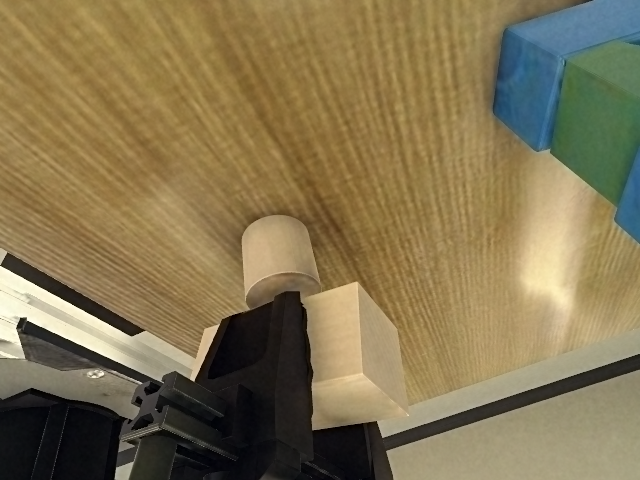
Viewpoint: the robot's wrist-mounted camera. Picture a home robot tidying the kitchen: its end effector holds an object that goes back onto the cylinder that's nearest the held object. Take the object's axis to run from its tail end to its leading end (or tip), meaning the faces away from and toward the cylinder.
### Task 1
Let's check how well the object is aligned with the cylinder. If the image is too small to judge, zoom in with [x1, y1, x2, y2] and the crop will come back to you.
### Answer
[160, 180, 460, 480]
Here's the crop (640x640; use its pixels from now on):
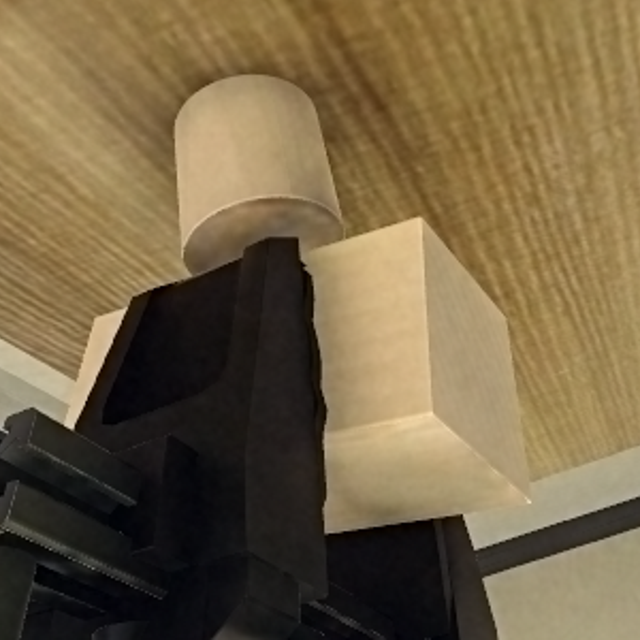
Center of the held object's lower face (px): (295, 316)
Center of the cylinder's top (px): (265, 250)
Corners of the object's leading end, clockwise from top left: (94, 316), (426, 212), (507, 316), (201, 391)
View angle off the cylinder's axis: 55°
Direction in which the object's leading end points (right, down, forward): [0.05, -0.71, 0.71]
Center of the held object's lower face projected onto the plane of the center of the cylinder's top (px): (283, 247)
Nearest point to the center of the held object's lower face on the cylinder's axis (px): (276, 319)

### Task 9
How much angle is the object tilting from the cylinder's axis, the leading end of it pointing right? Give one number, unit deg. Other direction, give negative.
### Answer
14

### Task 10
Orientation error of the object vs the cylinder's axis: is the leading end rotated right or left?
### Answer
Right

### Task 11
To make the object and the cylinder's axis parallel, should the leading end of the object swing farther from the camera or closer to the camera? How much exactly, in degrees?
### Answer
Closer, 2°

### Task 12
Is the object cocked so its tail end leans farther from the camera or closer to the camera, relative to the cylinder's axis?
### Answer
Closer

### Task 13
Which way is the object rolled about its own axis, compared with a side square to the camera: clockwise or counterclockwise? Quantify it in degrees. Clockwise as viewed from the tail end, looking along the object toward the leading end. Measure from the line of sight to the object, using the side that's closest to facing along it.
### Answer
Counterclockwise, 36°
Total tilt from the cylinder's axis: 14°
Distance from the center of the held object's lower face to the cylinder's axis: 3.3 mm
